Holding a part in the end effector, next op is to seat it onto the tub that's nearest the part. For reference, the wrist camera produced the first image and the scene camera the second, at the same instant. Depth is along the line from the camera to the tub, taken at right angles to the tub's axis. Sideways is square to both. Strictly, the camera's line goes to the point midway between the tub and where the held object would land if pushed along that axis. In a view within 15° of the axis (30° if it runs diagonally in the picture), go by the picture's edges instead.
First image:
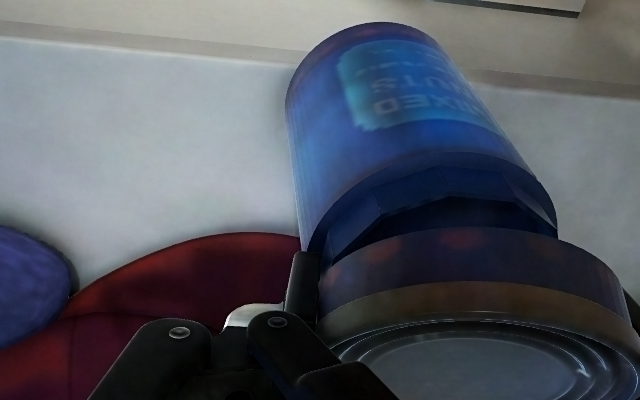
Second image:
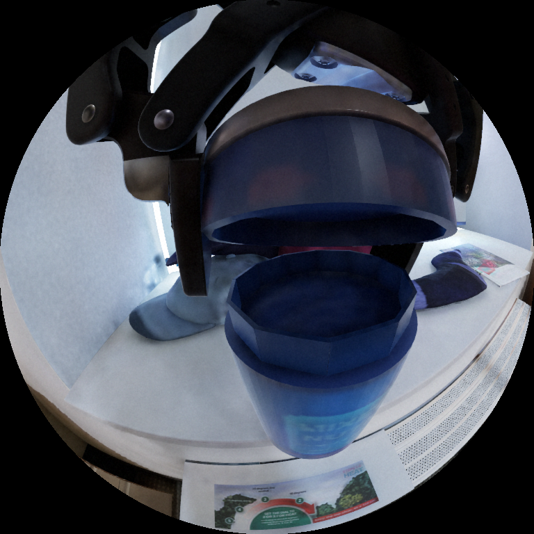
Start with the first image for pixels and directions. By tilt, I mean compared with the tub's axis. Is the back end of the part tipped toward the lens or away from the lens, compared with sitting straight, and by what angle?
Away from the lens, 10°
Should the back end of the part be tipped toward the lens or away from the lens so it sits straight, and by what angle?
Toward the lens, 10°
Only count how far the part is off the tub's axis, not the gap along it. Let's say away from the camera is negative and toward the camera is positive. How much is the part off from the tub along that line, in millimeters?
+5 mm
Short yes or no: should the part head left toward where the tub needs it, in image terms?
Yes
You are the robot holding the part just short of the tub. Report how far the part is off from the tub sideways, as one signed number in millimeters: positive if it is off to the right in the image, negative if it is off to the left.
+2 mm
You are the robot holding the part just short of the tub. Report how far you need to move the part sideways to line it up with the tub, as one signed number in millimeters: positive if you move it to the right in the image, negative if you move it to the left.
-2 mm
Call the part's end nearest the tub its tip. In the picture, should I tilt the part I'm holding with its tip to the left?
Yes
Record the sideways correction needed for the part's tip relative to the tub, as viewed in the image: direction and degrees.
Left, 16°
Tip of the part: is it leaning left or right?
Right.
